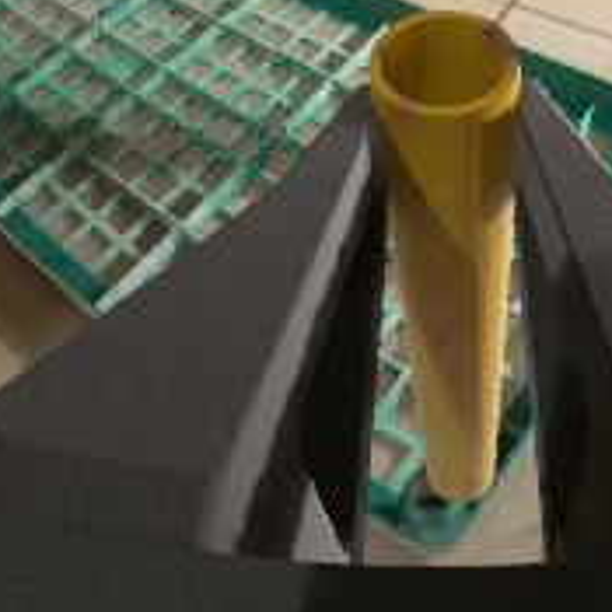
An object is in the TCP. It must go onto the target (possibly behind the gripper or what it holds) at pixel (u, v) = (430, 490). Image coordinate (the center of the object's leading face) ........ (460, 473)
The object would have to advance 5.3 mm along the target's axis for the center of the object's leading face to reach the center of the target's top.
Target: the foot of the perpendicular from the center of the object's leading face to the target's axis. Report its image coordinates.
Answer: (429, 486)
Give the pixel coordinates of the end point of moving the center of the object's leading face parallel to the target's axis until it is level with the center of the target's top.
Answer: (460, 478)
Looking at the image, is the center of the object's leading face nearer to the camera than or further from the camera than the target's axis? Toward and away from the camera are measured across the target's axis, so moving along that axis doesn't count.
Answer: further
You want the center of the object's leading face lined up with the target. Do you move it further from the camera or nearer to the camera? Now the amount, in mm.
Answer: nearer, 3.8 mm
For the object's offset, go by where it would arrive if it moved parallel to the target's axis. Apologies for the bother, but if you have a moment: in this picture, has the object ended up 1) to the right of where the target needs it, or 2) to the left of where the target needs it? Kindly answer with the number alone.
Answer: 1
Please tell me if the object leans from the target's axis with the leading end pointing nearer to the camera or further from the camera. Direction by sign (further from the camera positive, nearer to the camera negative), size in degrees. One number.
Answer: -0.5
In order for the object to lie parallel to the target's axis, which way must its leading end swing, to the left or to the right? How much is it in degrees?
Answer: left, 0.9 degrees
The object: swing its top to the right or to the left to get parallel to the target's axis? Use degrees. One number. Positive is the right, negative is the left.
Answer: 0.9
